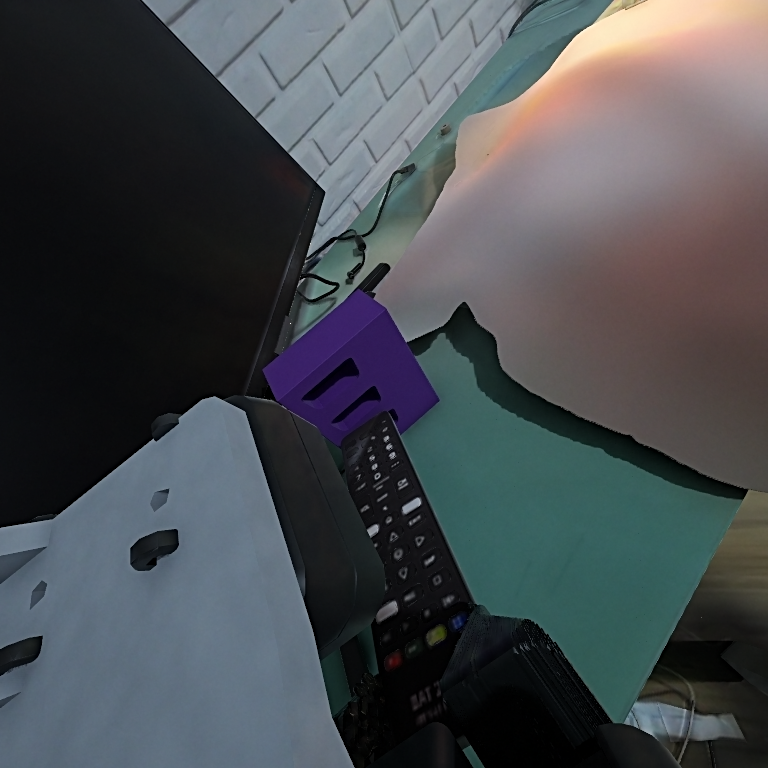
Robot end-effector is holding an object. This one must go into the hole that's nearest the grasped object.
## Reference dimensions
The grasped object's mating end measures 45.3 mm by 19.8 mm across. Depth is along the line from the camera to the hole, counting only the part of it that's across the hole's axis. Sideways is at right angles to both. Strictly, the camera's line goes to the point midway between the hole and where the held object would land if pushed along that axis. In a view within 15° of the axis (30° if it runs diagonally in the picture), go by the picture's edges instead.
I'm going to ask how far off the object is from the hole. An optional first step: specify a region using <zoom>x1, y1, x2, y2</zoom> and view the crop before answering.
<zoom>220, 290, 580, 650</zoom>
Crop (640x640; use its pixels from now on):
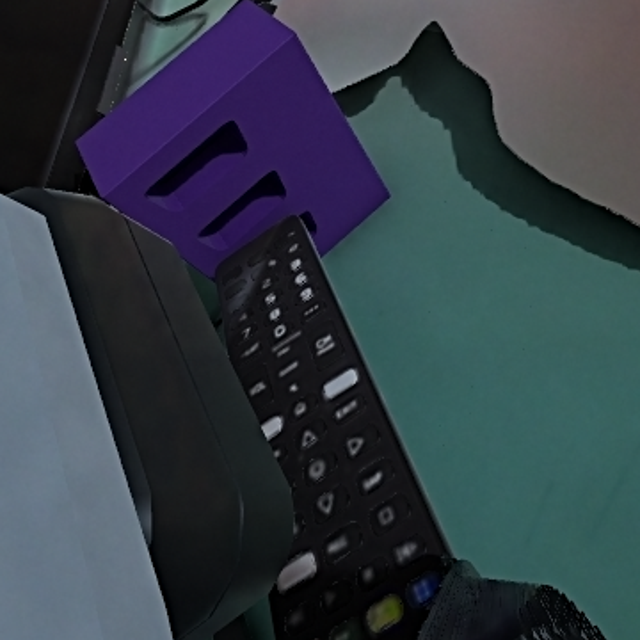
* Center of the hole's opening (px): (245, 213)
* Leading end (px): (264, 250)
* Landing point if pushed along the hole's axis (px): (249, 229)
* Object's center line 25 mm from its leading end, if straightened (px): (291, 287)
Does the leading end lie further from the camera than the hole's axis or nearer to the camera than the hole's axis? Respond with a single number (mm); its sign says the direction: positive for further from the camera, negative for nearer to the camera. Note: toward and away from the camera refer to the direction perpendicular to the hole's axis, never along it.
+10.4
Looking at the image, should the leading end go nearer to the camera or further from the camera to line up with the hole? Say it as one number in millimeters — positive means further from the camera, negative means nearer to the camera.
-10.4
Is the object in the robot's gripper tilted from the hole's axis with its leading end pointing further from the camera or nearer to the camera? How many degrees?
15.3 deg further
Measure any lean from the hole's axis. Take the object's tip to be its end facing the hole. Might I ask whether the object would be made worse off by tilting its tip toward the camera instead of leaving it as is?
No
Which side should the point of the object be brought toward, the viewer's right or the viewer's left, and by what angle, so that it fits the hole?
The viewer's left, 11.2°
